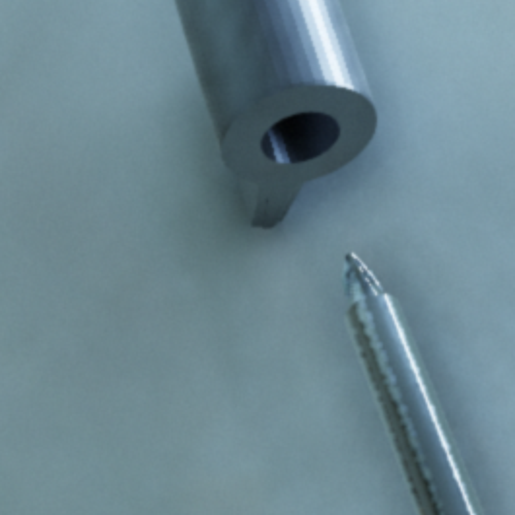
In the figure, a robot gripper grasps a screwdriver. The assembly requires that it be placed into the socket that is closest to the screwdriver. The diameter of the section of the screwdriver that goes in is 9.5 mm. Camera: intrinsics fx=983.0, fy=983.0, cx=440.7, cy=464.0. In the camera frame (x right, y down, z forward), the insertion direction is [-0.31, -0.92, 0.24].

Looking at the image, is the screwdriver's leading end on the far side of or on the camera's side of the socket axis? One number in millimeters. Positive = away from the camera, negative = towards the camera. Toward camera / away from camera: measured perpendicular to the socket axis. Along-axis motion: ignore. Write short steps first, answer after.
Leading end at (349, 254), socket at (300, 138)
Gap along the axis ≈ 23.8 mm
Pushed straight in, it lands at (309, 133)
Its miss has a component of 1.6 px towards the camera
Scale that way ≈ 3.41 px/mm
Offset = 1.6 / 3.41 = 0.5 mm
=> -0.5
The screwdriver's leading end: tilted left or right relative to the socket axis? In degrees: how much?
3° left
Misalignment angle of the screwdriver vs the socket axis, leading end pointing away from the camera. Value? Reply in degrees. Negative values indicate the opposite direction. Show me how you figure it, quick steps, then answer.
If it were straight, the screwdriver would be seen about 63° from end-on
It's seen about 57° from end-on
Its tail end leans 63 - 57 = 6° towards the camera, so its leading end points away from the camera
=> 6
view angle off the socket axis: 57°
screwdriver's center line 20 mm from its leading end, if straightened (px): (384, 362)
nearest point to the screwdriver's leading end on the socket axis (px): (339, 259)
